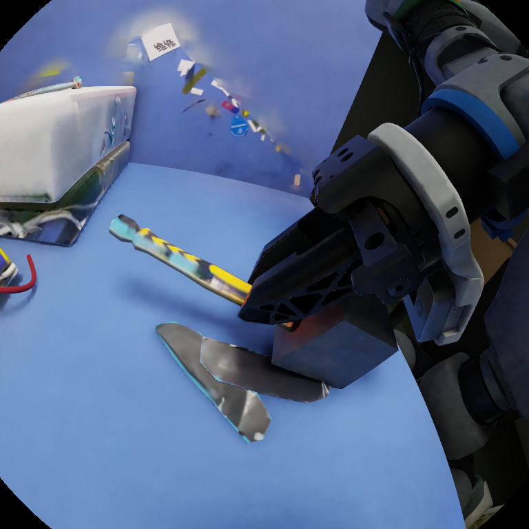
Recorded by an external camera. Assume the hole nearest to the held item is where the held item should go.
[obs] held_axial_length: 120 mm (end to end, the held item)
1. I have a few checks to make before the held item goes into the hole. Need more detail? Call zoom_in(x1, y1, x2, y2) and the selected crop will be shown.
zoom_in(190, 240, 350, 400)
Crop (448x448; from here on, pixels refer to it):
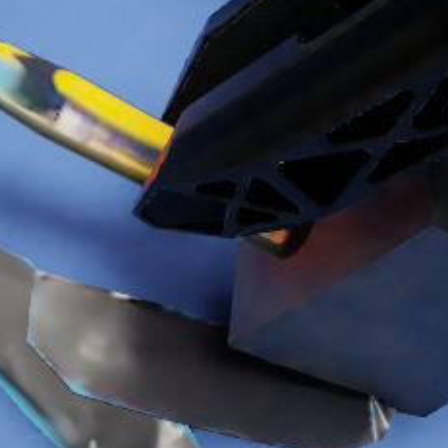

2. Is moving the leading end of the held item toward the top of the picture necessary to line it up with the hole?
Yes

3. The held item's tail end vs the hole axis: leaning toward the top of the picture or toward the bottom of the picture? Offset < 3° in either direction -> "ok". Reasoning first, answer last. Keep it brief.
Leading end at x=280, y=218
50 mm back along its center line: x=75, y=114
If it were straight, that would be at x=78, y=112
The difference has a component of 3.0 px toward the bottom of the picture
At about 5.05 px/mm, that's 3.0 / 5.05 = 0.6 mm
Its tail end leans asin(0.6 / 50) = 1° that way, so its leading end points toward the top of the picture
Answer: ok

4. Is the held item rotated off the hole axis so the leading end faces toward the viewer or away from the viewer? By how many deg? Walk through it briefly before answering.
If it were straight, the held item would be seen about 61° from end-on
It's seen about 63° from end-on
Its tail end leans 63 - 61 = 2° away from the viewer, so its leading end points toward the viewer
Answer: 2° toward

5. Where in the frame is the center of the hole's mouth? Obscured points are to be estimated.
x=292, y=214

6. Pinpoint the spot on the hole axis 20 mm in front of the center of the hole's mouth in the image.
x=217, y=175

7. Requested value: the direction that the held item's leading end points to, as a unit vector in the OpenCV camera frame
[0.84, 0.48, 0.26]

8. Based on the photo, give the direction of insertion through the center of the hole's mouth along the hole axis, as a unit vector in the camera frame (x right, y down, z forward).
[0.82, 0.49, 0.29]

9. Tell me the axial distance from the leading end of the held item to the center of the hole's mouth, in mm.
1.2

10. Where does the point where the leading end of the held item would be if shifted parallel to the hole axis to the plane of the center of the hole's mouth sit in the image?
x=284, y=220
